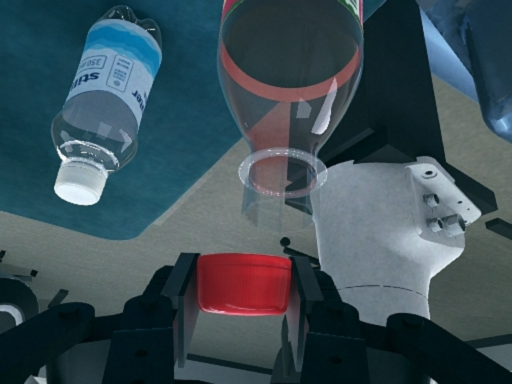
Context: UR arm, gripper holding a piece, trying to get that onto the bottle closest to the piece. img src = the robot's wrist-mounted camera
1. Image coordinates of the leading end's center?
[244, 259]

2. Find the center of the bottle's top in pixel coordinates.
[280, 217]

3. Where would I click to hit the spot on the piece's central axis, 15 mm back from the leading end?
[242, 304]

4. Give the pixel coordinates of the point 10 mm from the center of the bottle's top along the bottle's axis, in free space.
[278, 244]

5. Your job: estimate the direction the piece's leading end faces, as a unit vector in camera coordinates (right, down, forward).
[0.03, -0.96, 0.27]

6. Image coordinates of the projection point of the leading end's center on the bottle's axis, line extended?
[278, 252]

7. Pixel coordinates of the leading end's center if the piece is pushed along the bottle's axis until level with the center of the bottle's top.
[247, 225]

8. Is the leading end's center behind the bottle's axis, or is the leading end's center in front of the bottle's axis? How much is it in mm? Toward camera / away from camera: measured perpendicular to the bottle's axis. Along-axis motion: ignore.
behind, 8.3 mm

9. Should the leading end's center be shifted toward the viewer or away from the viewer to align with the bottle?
toward

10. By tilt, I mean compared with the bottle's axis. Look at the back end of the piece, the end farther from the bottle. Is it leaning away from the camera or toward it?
Away

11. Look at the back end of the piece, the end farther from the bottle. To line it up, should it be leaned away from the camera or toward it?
Toward it
